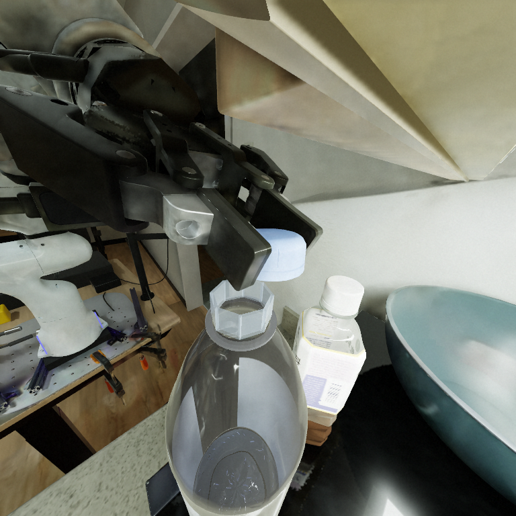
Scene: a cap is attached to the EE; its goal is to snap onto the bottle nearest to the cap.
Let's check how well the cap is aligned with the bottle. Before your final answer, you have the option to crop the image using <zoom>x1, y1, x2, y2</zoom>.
<zoom>190, 200, 340, 350</zoom>
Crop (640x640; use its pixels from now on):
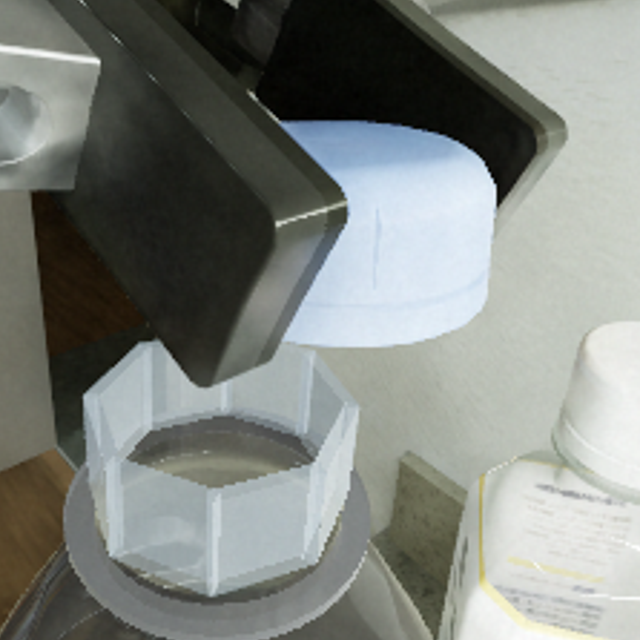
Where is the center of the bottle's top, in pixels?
(223, 400)
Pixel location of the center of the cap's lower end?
(332, 280)
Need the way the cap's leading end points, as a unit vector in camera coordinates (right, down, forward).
[-0.02, 0.94, 0.33]
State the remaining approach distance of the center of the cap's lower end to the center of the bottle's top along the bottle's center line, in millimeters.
7.9 mm
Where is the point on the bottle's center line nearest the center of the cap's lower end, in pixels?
(225, 331)
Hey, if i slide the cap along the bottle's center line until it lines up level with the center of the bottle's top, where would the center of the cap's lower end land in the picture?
(327, 343)
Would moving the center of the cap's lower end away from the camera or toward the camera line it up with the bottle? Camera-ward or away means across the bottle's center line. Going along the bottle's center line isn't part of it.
toward
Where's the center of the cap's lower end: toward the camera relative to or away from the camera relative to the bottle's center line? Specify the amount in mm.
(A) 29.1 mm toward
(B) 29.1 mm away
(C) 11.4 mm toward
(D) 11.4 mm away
D
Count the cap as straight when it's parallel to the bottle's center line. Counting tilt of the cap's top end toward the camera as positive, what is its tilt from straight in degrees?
-6°
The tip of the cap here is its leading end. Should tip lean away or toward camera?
away
